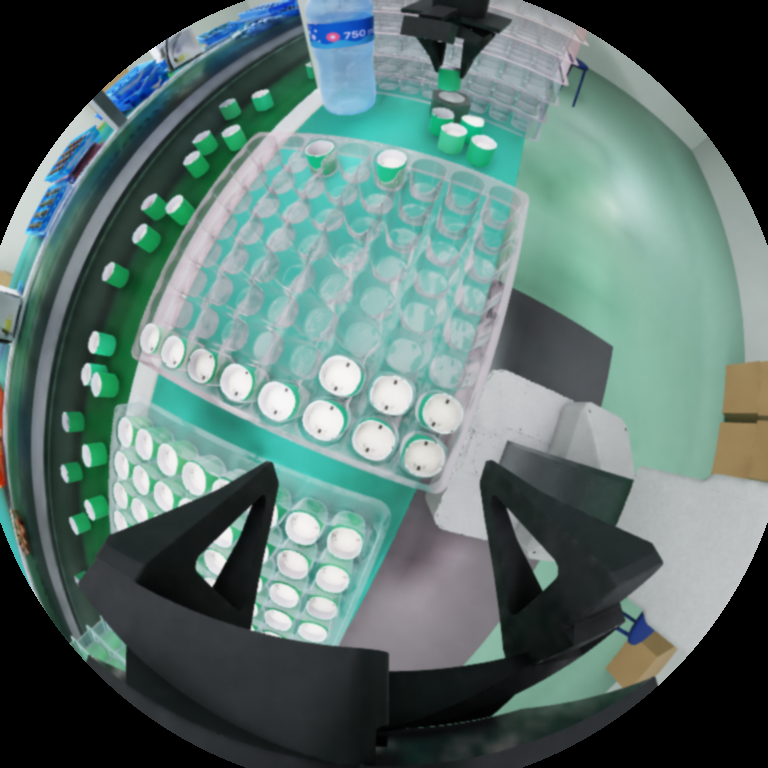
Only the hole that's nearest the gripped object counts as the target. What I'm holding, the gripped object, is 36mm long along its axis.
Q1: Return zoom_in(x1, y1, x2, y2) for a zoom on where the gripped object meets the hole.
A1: zoom_in(420, 30, 520, 130)
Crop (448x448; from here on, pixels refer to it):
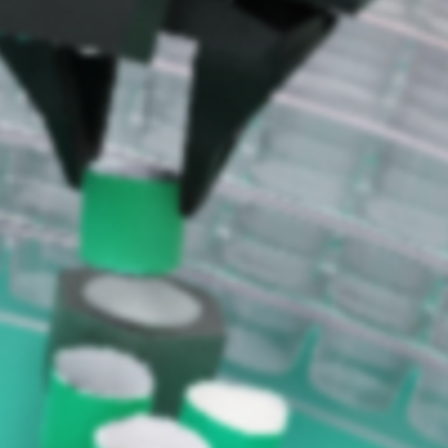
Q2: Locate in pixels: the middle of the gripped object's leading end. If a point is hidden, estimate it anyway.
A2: [128, 272]
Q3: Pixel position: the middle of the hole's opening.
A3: [142, 299]
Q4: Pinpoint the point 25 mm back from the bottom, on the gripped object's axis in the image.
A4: [134, 201]
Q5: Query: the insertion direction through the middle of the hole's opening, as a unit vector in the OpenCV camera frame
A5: [0.00, 0.05, 1.00]
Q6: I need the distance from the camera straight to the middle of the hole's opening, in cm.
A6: 44.1 cm
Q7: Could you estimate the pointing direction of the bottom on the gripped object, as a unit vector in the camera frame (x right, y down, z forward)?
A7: [0.04, 0.29, 0.96]
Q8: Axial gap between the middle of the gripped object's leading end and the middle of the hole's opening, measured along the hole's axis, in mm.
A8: 7.7 mm
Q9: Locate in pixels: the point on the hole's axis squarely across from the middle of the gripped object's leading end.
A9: [146, 280]
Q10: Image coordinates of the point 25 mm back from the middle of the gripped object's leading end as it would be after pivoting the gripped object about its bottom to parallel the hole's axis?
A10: [142, 207]
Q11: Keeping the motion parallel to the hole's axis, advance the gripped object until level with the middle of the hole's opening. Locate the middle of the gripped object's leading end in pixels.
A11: [124, 291]
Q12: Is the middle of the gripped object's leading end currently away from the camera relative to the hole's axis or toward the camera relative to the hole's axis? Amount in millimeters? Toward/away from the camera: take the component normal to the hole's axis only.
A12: Unclear from this view: somewhere between 0.0 mm and 15.0 mm away. A closer look or another angle would help.
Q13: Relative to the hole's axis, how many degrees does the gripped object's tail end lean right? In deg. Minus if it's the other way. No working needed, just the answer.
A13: -5
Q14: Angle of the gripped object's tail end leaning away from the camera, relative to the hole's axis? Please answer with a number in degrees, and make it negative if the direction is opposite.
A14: 13
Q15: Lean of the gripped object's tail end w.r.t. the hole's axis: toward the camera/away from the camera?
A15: away
